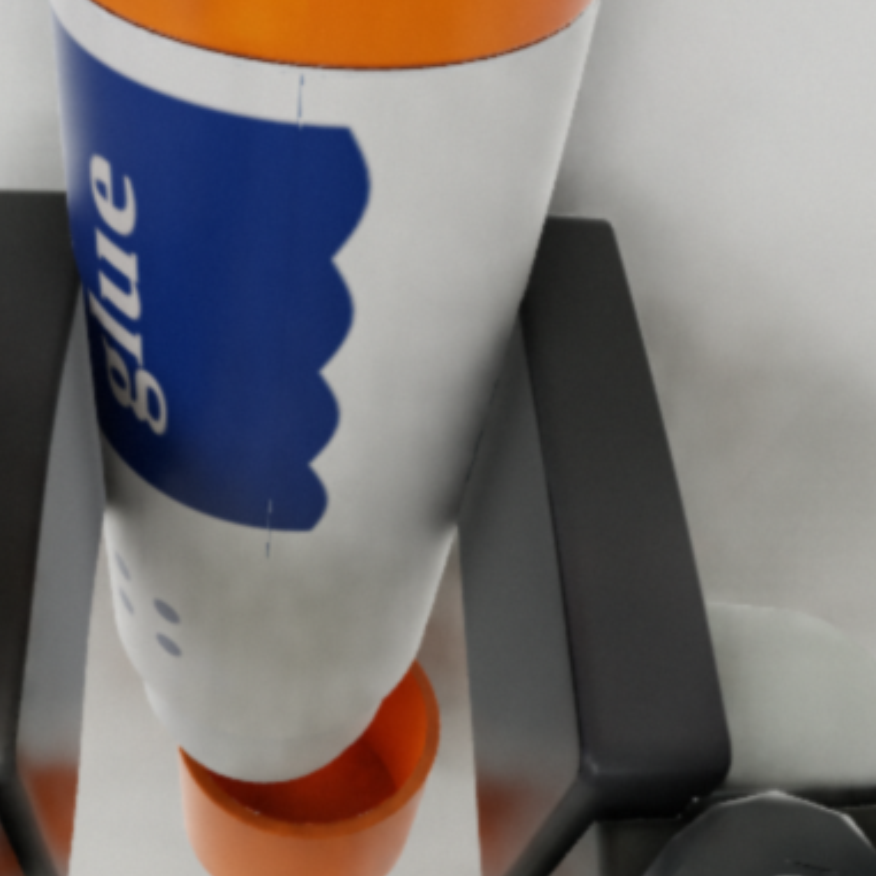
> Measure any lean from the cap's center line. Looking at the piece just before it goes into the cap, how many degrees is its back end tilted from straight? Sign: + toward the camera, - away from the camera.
+3.9°

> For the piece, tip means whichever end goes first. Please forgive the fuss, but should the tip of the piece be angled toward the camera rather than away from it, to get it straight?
Yes

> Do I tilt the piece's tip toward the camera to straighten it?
Yes.

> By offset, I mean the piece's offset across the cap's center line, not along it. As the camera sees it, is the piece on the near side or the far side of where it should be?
the far side

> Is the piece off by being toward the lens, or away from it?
Away from the lens, 0.6 mm.

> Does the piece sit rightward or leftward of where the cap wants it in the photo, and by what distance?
Leftward, 4.9 mm
